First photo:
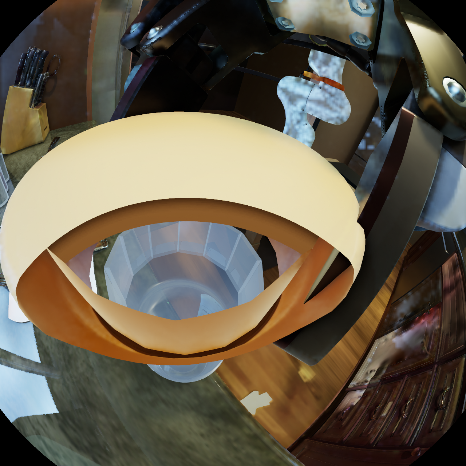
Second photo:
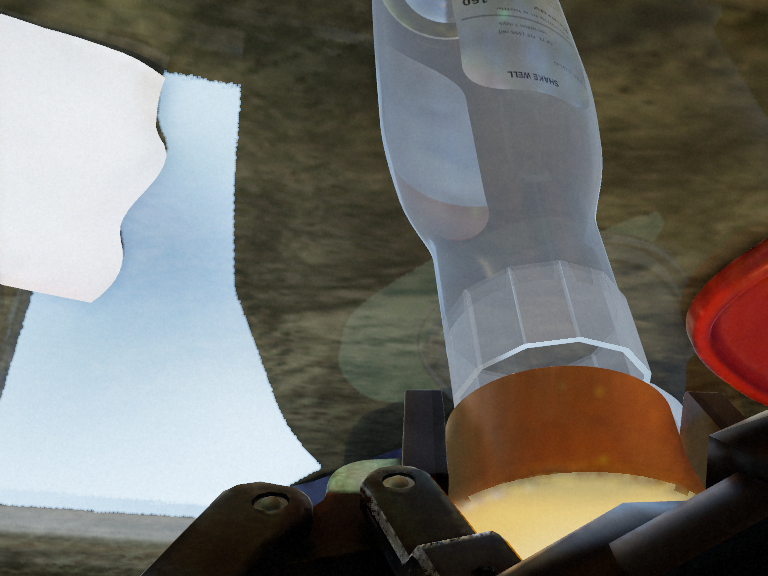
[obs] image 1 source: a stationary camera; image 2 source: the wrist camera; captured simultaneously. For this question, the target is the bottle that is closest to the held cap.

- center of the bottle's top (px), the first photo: [186, 264]
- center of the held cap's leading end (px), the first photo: [183, 253]
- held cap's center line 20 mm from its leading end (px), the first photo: [182, 168]
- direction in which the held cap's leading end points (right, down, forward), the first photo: [-0.16, 0.70, 0.70]
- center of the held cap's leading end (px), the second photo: [557, 429]
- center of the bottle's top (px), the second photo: [551, 399]
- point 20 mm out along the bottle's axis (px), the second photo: [572, 486]
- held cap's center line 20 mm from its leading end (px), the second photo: [569, 522]
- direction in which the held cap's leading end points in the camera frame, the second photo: [0.03, -0.76, 0.66]
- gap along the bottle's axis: 6.3 mm
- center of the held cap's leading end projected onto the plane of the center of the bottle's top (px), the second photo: [551, 403]
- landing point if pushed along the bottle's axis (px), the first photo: [182, 268]
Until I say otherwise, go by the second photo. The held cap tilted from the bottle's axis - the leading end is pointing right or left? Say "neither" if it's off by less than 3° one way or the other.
right
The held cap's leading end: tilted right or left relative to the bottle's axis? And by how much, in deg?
right, 5°
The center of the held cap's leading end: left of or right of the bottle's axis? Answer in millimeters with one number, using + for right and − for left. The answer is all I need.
-0.4
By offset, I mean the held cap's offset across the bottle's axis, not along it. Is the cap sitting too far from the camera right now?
Yes
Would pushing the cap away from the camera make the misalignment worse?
Yes
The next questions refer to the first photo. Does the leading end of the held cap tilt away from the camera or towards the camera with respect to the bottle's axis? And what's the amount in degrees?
towards, 2°
